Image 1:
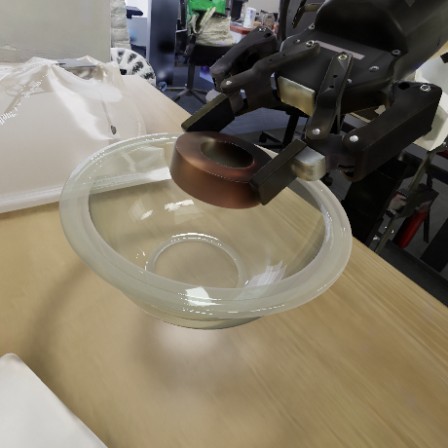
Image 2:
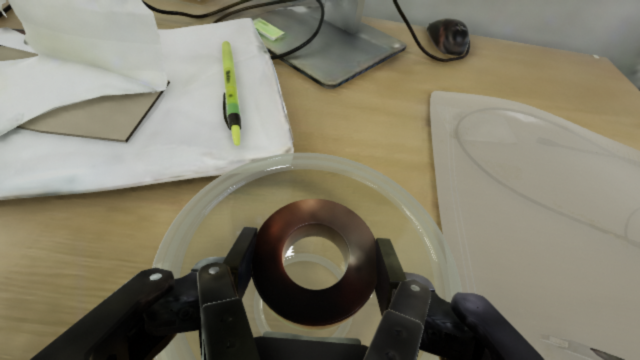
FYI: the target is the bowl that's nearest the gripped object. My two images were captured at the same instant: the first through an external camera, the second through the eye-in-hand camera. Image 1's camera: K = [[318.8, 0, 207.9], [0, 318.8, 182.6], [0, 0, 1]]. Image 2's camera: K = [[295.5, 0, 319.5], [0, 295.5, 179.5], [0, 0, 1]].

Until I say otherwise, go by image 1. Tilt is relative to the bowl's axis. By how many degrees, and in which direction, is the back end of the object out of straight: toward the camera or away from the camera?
3°, away from the camera
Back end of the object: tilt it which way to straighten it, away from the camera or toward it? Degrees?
Toward the camera, 3°
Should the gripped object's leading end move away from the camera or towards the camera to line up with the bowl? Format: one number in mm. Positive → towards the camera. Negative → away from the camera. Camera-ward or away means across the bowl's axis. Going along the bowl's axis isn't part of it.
5
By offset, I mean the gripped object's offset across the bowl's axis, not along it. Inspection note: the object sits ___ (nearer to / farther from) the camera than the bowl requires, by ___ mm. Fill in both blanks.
Farther from, 5 mm
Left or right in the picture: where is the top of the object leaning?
Right
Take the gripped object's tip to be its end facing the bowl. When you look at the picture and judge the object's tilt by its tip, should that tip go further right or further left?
The tip should go further right.
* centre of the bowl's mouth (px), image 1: (210, 189)
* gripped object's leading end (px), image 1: (219, 178)
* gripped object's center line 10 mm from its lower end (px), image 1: (223, 165)
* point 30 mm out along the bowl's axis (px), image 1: (218, 147)
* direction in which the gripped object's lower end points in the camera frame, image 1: [-0.24, 0.83, 0.49]
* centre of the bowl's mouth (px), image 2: (312, 259)
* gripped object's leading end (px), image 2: (314, 265)
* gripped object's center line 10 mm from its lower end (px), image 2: (315, 260)
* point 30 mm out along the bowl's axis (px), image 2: (317, 234)
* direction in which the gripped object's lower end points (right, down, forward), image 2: [-0.06, 0.55, 0.83]
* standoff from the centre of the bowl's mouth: 6 mm
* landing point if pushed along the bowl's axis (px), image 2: (313, 269)
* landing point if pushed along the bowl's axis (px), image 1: (217, 186)
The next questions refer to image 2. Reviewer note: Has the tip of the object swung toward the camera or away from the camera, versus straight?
The tip has swung 6° away from the camera.
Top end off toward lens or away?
toward
